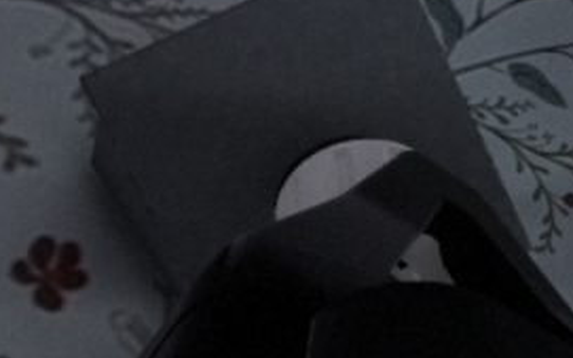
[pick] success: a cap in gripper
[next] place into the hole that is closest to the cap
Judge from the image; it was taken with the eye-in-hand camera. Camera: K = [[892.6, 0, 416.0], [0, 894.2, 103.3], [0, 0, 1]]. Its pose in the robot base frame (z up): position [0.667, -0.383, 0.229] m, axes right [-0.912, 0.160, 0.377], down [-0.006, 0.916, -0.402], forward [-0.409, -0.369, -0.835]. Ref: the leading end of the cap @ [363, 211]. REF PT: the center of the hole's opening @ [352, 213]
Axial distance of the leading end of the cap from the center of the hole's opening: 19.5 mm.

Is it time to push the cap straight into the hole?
No. Swing the cap's rear end 26° toward the top of the picture, pivoting on its leading end. Move the cap 4.4 mm toward the bottom of the picture. Then push it straight in.
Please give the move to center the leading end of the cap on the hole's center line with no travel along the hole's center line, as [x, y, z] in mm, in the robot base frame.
[0.2, 3.8, -2.2]
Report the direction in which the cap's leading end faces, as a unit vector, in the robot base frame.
[-0.21, -0.81, -0.55]
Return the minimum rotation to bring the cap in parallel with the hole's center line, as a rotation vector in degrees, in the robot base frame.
[25, -2, -7]
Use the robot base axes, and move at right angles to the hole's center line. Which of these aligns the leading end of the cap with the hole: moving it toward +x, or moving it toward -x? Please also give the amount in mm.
+x, 0.2 mm
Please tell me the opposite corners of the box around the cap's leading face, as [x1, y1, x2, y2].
[276, 138, 448, 277]
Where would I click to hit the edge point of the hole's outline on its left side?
[273, 215]
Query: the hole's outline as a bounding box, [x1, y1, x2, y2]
[273, 135, 429, 290]
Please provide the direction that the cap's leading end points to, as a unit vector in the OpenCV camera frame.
[-0.15, -0.52, 0.84]
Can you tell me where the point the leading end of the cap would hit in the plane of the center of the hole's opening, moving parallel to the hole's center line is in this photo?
[354, 189]
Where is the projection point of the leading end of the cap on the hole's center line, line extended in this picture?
[361, 238]
